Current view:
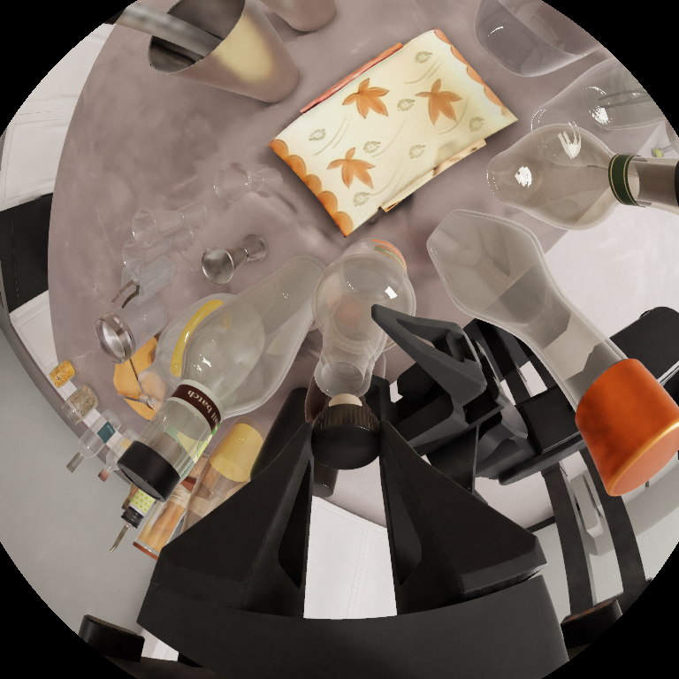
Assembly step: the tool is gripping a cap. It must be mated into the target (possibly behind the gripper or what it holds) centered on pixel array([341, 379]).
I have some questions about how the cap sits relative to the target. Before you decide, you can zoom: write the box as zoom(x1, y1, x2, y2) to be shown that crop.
zoom(270, 330, 430, 490)
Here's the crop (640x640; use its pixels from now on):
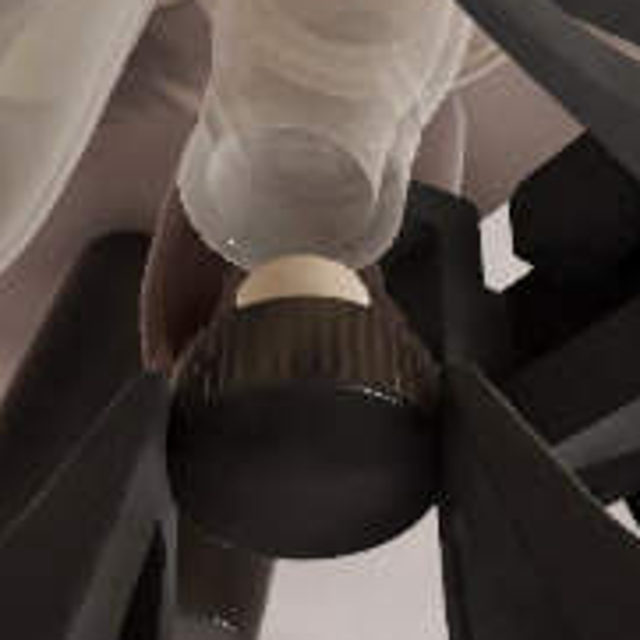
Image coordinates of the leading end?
[302, 302]
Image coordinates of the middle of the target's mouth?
[287, 200]
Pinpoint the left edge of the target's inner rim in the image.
[202, 177]
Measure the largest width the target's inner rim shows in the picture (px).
175
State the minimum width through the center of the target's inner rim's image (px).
134
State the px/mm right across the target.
7.7
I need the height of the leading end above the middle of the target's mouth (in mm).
19.2
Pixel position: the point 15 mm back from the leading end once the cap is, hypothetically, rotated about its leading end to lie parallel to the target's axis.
[277, 398]
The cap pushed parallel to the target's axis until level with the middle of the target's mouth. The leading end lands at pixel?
[327, 200]
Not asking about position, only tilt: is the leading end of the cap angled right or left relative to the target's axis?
left
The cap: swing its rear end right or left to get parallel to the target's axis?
left
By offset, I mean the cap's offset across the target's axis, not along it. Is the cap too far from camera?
No
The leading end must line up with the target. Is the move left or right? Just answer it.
left
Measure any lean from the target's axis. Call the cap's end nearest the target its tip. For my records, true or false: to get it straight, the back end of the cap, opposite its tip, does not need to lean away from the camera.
False
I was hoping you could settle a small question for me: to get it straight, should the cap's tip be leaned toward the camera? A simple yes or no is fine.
Yes
